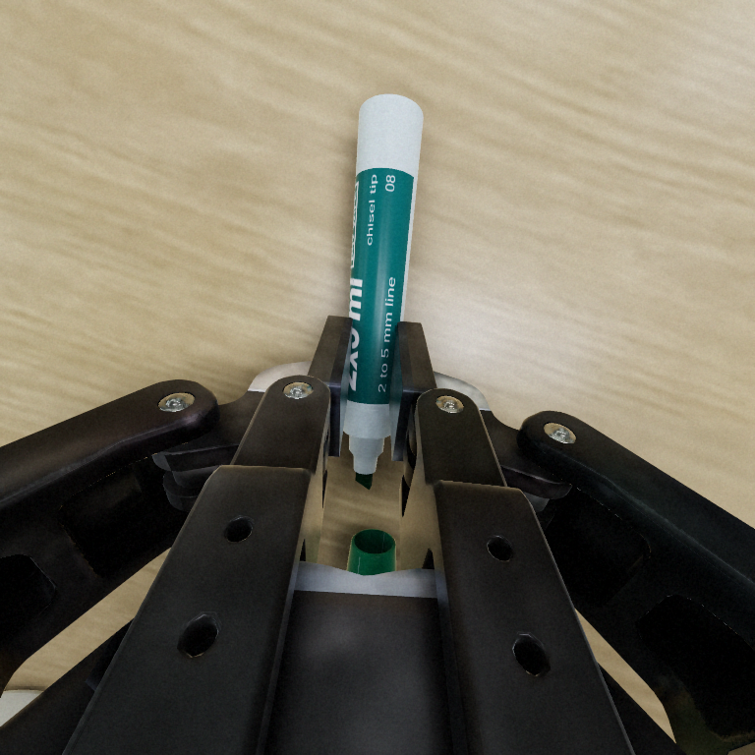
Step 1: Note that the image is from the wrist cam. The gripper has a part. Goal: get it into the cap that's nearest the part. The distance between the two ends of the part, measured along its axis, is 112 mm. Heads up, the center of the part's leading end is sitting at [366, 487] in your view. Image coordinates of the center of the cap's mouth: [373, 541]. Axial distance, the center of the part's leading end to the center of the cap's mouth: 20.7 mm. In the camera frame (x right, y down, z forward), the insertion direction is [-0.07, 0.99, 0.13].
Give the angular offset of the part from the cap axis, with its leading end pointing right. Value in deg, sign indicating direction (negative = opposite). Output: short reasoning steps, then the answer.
Leading end at [366, 487]
50 mm back along its center line: [377, 336]
If it were straight, that would be at [376, 335]
The difference has a component of 1.2 px right
At about 3.2 px/mm, that's 1.2 / 3.2 = 0.4 mm
Its back end leans asin(0.4 / 50) = 0° that way
Answer: 0

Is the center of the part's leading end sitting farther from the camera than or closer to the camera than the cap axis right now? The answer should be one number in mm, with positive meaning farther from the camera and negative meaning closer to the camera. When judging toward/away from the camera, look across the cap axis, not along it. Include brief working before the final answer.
Leading end at [366, 487], cap at [373, 541]
Gap along the axis ≈ 20.7 mm
Pushed straight in, it lands at [362, 544]
Its miss has a component of 4.4 px closer to the camera
Scale that way ≈ 1.8 px/mm
Offset = 4.4 / 1.8 = 2.4 mm
Answer: -2.4

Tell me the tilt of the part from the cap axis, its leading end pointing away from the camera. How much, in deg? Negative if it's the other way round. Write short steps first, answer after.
If it were straight, the part would be seen about 64° from end-on
It's seen about 63° from end-on
Its back end leans 64 - 63 = 1° closer to the camera, so its leading end points farther from the camera
Answer: 1

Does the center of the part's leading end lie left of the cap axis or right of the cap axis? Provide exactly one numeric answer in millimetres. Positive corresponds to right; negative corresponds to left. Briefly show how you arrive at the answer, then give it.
Leading end at [366, 487], cap at [373, 541]
Gap along the axis ≈ 20.7 mm
Pushed straight in, it lands at [362, 544]
Its miss has a component of 11.1 px left
Scale that way ≈ 2.91 px/mm
Offset = 11.1 / 2.91 = 3.8 mm
Answer: -3.8
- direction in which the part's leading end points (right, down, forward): [-0.08, 0.99, 0.15]
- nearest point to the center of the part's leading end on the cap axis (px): [377, 484]
